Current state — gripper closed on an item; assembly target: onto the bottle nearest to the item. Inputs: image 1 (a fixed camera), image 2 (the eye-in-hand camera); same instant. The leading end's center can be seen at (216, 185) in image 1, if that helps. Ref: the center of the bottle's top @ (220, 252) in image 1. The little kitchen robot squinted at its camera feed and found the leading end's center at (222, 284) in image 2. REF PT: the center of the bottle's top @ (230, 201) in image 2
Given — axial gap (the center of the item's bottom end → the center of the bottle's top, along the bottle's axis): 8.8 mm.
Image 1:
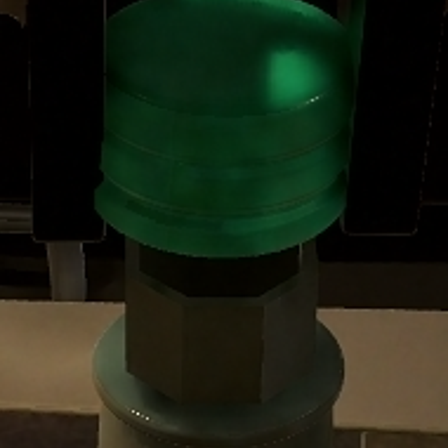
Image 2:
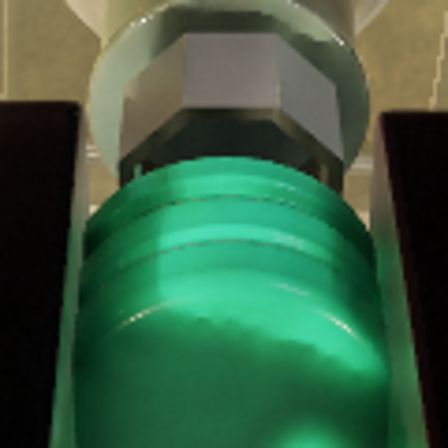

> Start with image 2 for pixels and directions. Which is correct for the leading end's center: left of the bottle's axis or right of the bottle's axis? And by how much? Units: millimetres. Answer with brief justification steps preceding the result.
Leading end at (222, 284), bottle at (230, 201)
Gap along the axis ≈ 8.8 mm
Pushed straight on, it lands at (222, 218)
Its miss has a component of 7.6 px left
Scale that way ≈ 11.86 px/mm
Offset = 7.6 / 11.86 = 0.6 mm
Final answer: 0.6 mm left
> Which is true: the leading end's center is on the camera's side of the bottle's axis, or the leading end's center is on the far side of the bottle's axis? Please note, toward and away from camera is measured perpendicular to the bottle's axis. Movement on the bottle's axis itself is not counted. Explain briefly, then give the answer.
Image 2: leading end at (222, 284), bottle at (230, 201)
Image 1: leading end at (216, 185), bottle at (220, 252)
Let g be the gap along the axis, d the offset away from image 2's camera, and s the offset to the right in image 2
s ≈ -0.6 mm
In image 2 it looks 6.5 mm out along the axis: 0.59 g + 0.81 d = 6.5
In image 1 it looks 6.4 mm out along the axis: 0.83 g - 0.56 d + 0.03 s = 6.4
Solving: g = 8.8 mm, d = 1.6 mm
Final answer: far side
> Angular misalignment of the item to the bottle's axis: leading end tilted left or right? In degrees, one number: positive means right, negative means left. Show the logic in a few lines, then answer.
Leading end at (222, 284)
10 mm back along its center line: (226, 370)
If it were straight, that would be at (223, 370)
The difference has a component of 3.0 px right
At about 13.38 px/mm, that's 3.0 / 13.38 = 0.2 mm
Its tail end leans asin(0.2 / 10) = 1° that way, so its leading end points left
Final answer: -1
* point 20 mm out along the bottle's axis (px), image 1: (224, 75)
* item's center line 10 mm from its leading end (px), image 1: (220, 96)
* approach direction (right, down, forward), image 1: [0.06, 0.80, 0.59]
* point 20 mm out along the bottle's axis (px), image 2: (231, 363)
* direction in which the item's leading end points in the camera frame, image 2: [-0.05, -0.47, 0.88]
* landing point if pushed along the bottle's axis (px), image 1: (214, 261)
